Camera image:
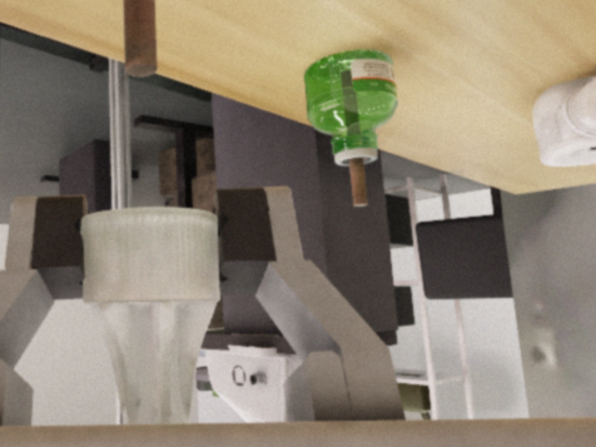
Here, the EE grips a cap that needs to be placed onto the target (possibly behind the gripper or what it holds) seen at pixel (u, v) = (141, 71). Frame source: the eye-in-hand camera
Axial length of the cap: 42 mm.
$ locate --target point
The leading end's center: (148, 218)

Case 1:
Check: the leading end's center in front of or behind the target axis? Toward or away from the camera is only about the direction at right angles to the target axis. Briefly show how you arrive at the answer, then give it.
Leading end at (148, 218), target at (141, 71)
Gap along the axis ≈ 31.2 mm
Pushed straight on, it lands at (143, 76)
Its miss has a component of 5.9 px away from the viewer
Scale that way ≈ 1.93 px/mm
Offset = 5.9 / 1.93 = 3.1 mm
So: Behind
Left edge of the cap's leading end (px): (79, 221)
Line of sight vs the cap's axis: 81°
